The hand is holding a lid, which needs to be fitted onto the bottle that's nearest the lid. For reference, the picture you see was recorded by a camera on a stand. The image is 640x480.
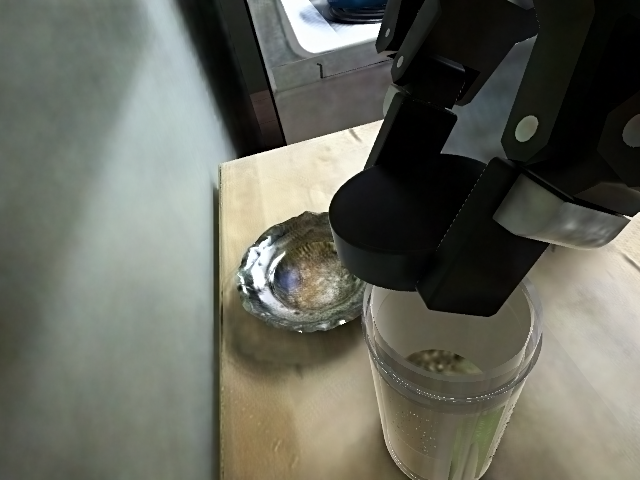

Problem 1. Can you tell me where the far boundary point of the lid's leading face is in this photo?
(421, 185)

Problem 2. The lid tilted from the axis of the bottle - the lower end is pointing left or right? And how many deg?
right, 4.8 degrees

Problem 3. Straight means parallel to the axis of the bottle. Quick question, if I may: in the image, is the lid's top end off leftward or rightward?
It is off 4.8° leftward.

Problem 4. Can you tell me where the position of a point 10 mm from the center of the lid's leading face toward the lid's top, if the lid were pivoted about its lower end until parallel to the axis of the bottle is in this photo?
(417, 205)

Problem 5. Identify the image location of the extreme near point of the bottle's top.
(447, 382)

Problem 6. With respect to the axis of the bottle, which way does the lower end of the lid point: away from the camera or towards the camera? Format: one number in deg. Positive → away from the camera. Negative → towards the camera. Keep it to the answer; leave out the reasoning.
-5.4

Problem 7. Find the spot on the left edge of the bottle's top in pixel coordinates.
(363, 294)

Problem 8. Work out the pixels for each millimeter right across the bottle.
3.9

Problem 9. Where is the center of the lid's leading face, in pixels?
(417, 230)

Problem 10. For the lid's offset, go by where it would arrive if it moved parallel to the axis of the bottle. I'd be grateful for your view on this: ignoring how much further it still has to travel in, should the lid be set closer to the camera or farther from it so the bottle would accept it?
closer

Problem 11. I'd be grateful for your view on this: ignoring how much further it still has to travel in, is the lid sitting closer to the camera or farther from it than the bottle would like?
farther

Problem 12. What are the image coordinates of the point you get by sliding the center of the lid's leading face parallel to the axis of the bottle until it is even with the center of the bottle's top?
(417, 242)

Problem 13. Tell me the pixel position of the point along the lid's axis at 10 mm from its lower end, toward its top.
(414, 203)

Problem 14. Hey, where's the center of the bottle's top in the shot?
(447, 300)
